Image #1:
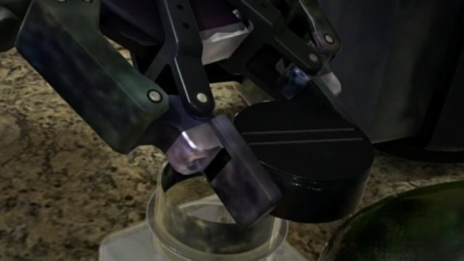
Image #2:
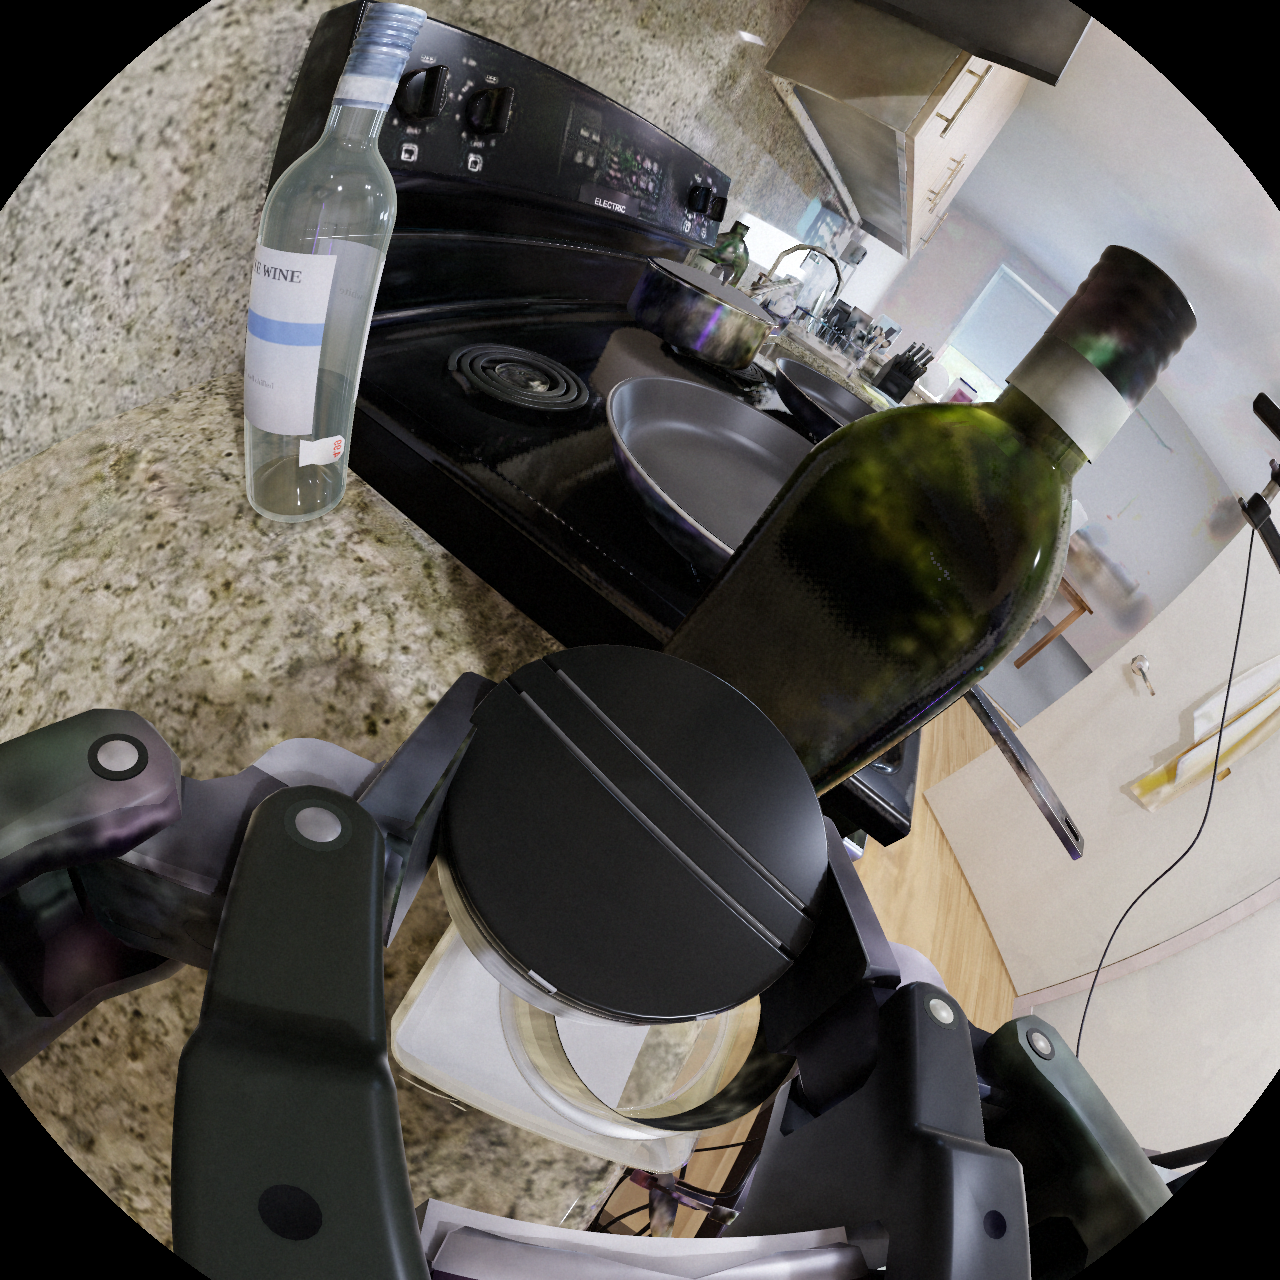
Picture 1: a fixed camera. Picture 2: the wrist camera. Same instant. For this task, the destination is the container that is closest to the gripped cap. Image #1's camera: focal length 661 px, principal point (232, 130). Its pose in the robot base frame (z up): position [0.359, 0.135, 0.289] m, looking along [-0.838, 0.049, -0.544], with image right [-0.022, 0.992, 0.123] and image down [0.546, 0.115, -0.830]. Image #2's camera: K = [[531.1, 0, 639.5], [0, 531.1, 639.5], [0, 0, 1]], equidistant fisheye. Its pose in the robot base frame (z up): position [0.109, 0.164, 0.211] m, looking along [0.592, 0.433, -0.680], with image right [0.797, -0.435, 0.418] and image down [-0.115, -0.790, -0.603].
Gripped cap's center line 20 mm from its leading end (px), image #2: (664, 806)

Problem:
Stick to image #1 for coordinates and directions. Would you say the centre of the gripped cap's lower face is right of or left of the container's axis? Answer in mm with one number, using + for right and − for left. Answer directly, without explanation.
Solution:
26.7

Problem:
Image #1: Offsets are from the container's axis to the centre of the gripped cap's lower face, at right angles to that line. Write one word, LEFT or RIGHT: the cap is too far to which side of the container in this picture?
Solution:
RIGHT
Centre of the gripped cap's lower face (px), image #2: (613, 854)
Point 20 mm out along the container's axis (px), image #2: (773, 980)
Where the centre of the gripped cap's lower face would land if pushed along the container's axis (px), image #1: (291, 184)
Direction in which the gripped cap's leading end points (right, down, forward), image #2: [-0.37, 0.63, 0.68]
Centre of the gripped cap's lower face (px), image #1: (292, 178)

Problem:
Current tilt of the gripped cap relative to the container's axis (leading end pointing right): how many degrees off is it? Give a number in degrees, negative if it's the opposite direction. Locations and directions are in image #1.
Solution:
-2.4

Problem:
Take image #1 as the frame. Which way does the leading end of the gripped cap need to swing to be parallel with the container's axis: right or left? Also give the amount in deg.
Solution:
Right, 2.4 deg
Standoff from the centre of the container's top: 2.8 mm
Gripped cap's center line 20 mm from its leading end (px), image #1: (303, 136)
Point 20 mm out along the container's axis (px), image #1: (229, 139)
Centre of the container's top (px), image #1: (222, 181)

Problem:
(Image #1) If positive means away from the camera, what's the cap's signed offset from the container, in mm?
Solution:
+6.9 mm

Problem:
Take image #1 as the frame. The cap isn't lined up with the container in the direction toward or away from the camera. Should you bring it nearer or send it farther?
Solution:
Nearer
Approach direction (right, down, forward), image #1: [-0.12, 0.83, 0.54]
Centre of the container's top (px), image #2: (697, 993)
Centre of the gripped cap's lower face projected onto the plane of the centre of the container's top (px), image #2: (607, 859)

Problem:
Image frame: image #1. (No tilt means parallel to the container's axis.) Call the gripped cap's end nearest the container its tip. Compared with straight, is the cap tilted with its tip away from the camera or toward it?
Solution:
It's tilted with its tip toward the camera.
